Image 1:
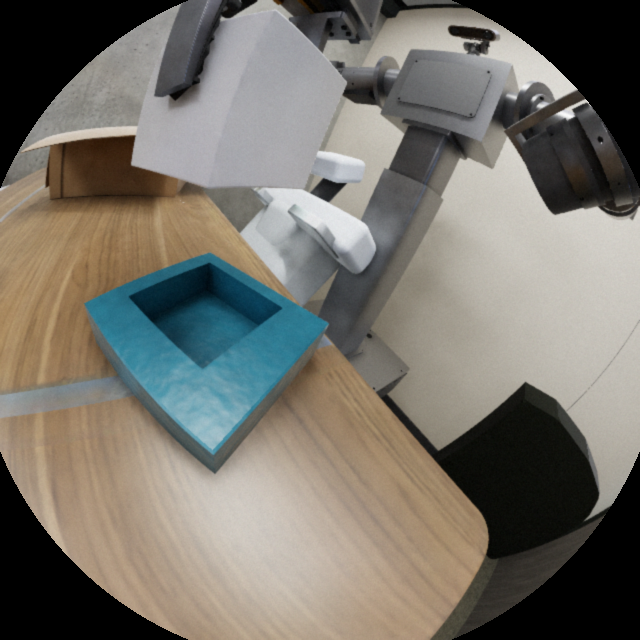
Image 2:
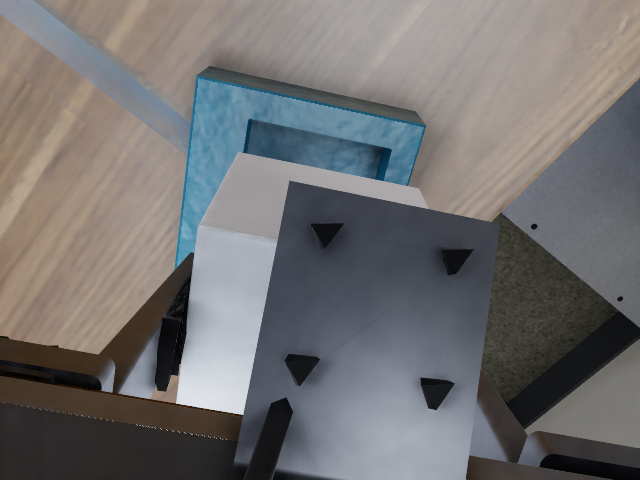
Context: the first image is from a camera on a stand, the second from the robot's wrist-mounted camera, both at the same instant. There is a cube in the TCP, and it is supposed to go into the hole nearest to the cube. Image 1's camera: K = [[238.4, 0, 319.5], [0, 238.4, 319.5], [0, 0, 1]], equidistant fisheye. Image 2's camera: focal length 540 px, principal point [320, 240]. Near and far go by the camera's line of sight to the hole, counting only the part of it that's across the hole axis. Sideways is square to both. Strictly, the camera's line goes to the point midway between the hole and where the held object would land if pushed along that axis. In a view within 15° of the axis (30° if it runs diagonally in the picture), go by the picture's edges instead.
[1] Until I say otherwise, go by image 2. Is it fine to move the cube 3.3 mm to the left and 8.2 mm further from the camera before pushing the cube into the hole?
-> Yes. It's already straight, so go ahead.
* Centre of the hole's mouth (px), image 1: [205, 301]
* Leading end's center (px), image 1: [217, 172]
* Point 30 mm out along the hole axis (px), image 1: [210, 256]
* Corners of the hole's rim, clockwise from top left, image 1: [128, 296], [209, 262], [283, 308], [202, 369]
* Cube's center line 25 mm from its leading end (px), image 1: [231, 123]
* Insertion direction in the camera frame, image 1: [-0.35, 0.75, 0.56]
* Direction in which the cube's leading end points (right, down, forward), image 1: [-0.34, 0.75, 0.57]
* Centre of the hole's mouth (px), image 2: [306, 201]
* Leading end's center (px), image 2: [311, 251]
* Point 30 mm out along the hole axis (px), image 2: [305, 225]
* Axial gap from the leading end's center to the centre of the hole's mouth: 73.1 mm
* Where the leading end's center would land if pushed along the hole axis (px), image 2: [314, 186]
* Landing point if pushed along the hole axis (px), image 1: [198, 293]
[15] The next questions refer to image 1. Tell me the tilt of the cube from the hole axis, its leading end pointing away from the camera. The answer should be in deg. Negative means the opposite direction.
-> 0
